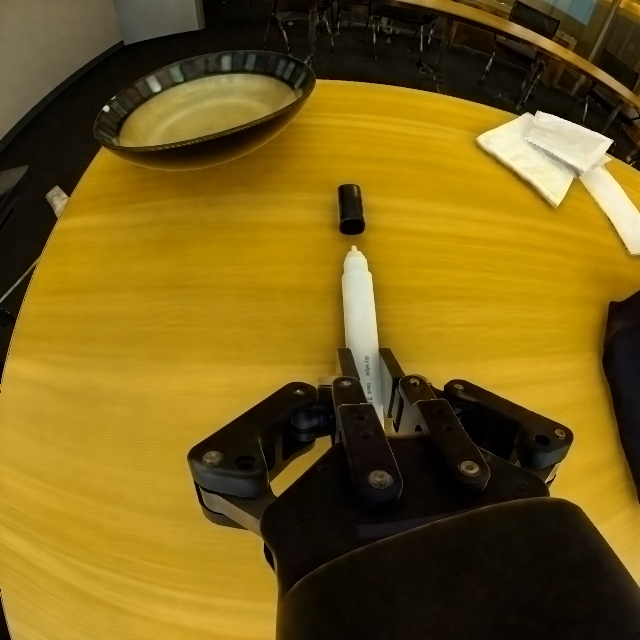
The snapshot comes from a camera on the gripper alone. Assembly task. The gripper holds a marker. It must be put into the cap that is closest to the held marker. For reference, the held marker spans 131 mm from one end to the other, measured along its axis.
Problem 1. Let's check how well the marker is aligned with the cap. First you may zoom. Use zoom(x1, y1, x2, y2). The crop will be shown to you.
zoom(310, 200, 420, 310)
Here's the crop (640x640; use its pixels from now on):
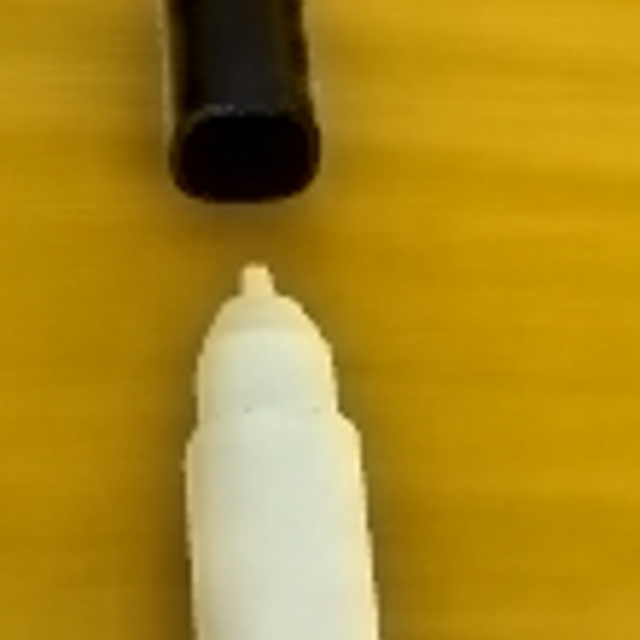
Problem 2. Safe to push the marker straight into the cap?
Yes. It's lined up and straight, so push it straight in.
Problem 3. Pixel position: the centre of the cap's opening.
(245, 156)
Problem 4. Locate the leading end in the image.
(253, 269)
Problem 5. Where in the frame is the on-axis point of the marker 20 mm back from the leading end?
(267, 415)
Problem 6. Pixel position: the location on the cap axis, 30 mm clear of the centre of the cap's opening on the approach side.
(263, 365)
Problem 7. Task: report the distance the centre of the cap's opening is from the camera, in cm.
21.9 cm
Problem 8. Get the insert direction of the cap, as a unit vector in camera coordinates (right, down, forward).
[-0.01, -0.91, 0.41]
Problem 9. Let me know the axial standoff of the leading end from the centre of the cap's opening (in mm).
16
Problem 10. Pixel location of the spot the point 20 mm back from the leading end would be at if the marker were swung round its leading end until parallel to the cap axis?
(265, 417)
